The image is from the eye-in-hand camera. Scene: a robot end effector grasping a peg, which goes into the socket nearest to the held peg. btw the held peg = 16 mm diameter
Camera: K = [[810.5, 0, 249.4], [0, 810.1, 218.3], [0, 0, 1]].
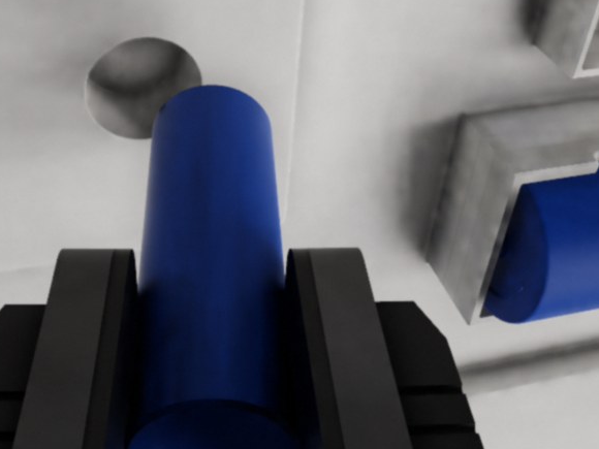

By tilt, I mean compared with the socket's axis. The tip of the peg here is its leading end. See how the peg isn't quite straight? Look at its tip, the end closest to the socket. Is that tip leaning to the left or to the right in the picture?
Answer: Right
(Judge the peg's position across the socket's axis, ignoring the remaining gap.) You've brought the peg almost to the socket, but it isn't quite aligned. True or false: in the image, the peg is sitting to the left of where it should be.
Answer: False
